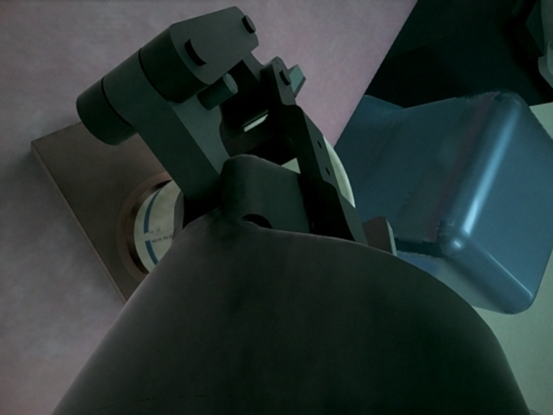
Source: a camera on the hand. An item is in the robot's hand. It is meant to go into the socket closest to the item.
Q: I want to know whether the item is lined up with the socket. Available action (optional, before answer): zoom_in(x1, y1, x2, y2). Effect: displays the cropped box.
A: zoom_in(50, 110, 290, 350)
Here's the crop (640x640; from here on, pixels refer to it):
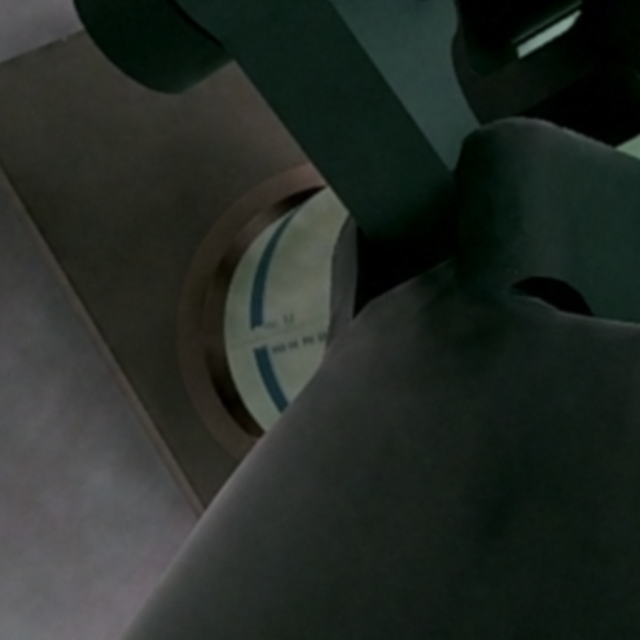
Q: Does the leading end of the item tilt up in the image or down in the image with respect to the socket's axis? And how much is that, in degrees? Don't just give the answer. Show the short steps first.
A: Leading end at (348,334)
10 mm back along its center line: (377,326)
If it were straight, that would be at (364,339)
The difference has a component of 15.5 px up in the image
At about 5.38 px/mm, that's 15.5 / 5.38 = 2.9 mm
Its back end leans asin(2.9 / 10) = 17° that way, so its leading end points down in the image
=> down, 17°
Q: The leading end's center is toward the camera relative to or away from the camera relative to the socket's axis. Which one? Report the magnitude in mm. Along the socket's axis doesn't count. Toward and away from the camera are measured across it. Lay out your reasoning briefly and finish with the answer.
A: Leading end at (348,334), socket at (351,325)
Gap along the axis ≈ 11.0 mm
Pushed straight in, it lands at (331,329)
Its miss has a component of 17.7 px toward the camera
Scale that way ≈ 4.77 px/mm
Offset = 17.7 / 4.77 = 3.7 mm
=> toward, 3.7 mm
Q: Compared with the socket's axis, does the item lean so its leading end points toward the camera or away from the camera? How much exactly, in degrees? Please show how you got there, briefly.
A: Leading end at (348,334)
10 mm back along its center line: (377,326)
If it were straight, that would be at (364,339)
The difference has a component of 10.1 px away from the camera
At about 5.11 px/mm, that's 10.1 / 5.11 = 2.0 mm
Its back end leans asin(2.0 / 10) = 12° that way, so its leading end points toward the camera
=> toward, 12°
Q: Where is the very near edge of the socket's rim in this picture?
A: (209,286)
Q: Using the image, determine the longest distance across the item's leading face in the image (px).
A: 268 px
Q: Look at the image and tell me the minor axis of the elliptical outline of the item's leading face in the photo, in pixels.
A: 227 px
